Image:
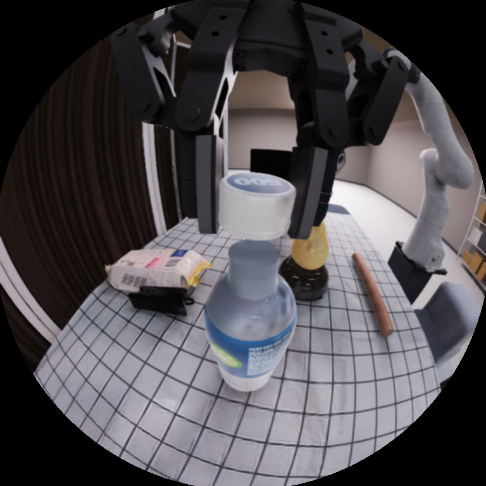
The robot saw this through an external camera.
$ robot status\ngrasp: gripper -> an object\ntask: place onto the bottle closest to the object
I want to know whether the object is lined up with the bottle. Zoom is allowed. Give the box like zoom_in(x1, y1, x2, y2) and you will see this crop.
zoom_in(190, 150, 320, 280)
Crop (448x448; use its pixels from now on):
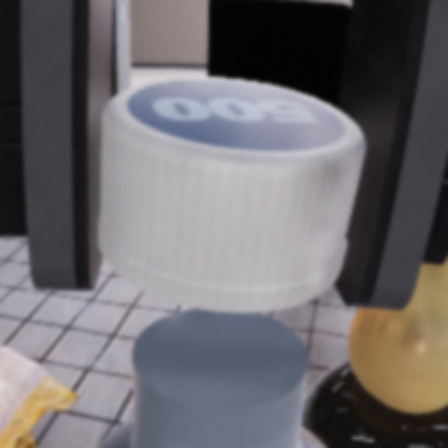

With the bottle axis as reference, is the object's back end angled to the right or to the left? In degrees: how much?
right, 4.4 deg

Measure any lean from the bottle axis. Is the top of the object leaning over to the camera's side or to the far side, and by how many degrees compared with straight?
To the camera's side, 7.0 degrees.

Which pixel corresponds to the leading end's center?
[221, 238]

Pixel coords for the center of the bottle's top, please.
[220, 351]

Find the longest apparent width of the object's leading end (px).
245 px

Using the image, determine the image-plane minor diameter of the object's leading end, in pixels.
127 px

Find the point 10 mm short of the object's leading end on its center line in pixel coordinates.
[230, 165]

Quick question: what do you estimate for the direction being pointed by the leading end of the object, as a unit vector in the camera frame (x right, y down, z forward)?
[-0.07, 0.78, 0.62]

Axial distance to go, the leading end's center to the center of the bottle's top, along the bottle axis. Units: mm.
17.1 mm

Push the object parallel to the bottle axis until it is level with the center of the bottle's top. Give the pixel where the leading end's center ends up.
[216, 350]

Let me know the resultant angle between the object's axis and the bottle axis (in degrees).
8.3 deg

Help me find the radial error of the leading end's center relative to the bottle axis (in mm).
0.6 mm
